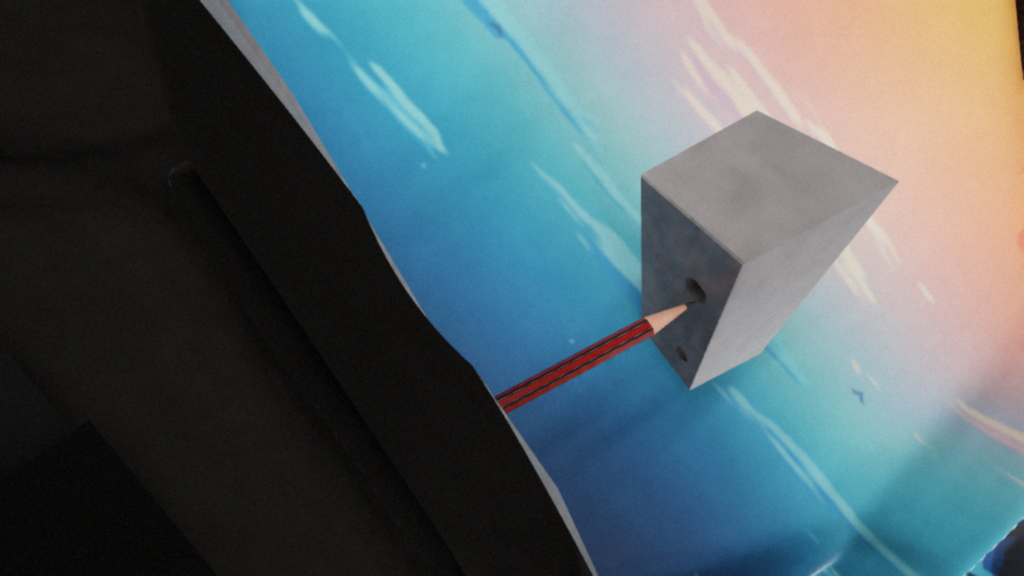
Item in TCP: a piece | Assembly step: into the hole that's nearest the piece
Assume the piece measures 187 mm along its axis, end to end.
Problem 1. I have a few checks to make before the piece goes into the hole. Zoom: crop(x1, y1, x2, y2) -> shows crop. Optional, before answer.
crop(590, 230, 720, 360)
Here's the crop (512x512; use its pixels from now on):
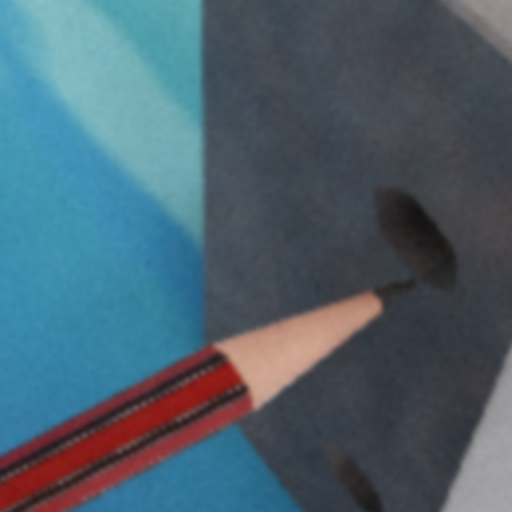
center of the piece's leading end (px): (415, 279)
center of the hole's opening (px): (414, 239)
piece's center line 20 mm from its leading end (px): (220, 384)
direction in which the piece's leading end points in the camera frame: [0.88, -0.48, -0.03]
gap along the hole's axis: 1.1 mm
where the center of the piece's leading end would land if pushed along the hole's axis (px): (426, 274)
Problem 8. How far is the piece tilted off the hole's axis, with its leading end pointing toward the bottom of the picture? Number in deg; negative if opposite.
0.0
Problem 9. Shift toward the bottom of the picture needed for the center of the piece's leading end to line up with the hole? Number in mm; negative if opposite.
-3.2
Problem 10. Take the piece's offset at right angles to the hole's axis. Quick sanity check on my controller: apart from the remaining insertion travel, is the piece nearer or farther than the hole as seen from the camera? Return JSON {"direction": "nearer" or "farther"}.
{"direction": "farther"}
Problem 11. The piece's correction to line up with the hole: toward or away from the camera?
Toward
